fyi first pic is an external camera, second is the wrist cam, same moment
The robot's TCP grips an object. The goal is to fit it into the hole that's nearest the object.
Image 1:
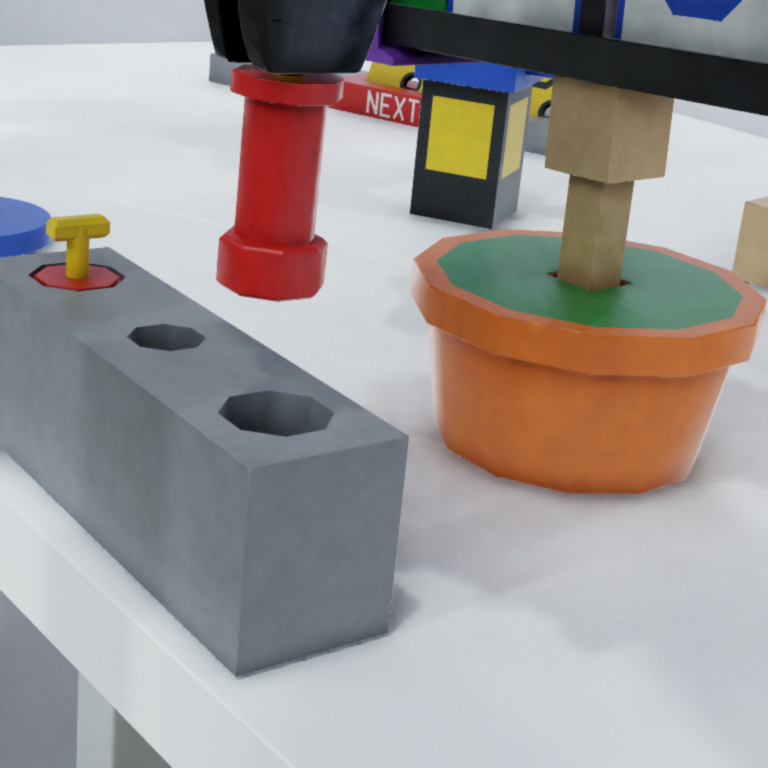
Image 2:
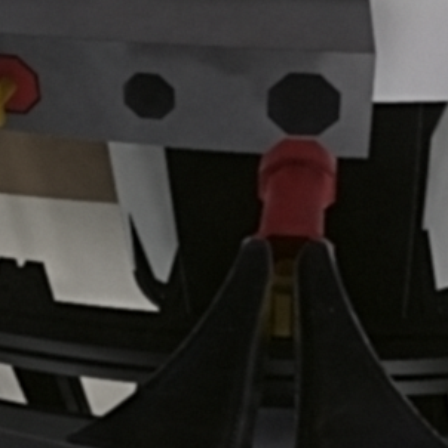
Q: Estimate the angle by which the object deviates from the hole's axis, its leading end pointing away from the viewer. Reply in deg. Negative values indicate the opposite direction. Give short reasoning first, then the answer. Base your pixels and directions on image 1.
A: Leading end at [269, 286]
30 mm back along its center line: [283, 128]
If it were straight, that would be at [280, 129]
The difference has a component of 0.7 px away from the viewer
At about 1.15 px/mm, that's 0.7 / 1.15 = 0.6 mm
Its tail end leans asin(0.6 / 30) = 1° that way, so its leading end points toward the viewer
Answer: -1
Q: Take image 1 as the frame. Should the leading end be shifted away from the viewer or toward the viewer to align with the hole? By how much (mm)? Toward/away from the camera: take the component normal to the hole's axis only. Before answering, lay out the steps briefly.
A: Image 1: leading end at [269, 286], hole at [276, 412]
Image 2: leading end at [298, 167], hole at [303, 105]
Let g be the gap along the axis, d the offset away from image 1's camera, and s the offset to the right in image 1
s ≈ -3.0 mm
In image 1 it looks 23.5 mm out along the axis: 0.92 g + 0.38 d = 23.5
In image 2 it looks 0.2 mm across the axis (right is positive): -0.86 d + 0.51 s = 0.2
Solving: g = 26.4 mm, d = -2.0 mm
Answer: Away, 2.0 mm
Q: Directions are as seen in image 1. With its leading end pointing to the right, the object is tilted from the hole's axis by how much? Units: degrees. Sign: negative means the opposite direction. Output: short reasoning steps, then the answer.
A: Leading end at [269, 286]
30 mm back along its center line: [283, 128]
If it were straight, that would be at [280, 129]
The difference has a component of 3.1 px to the right
At about 5.54 px/mm, that's 3.1 / 5.54 = 0.6 mm
Its tail end leans asin(0.6 / 30) = 1° that way, so its leading end points to the left
Answer: -1
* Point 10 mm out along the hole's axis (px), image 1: [279, 365]
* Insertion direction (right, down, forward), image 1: [-0.09, 0.93, 0.36]
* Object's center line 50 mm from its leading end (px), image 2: [284, 299]
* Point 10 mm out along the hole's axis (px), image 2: [302, 123]
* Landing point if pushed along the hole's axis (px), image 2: [303, 115]
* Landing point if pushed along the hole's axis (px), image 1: [261, 415]
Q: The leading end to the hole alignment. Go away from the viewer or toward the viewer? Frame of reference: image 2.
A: Toward
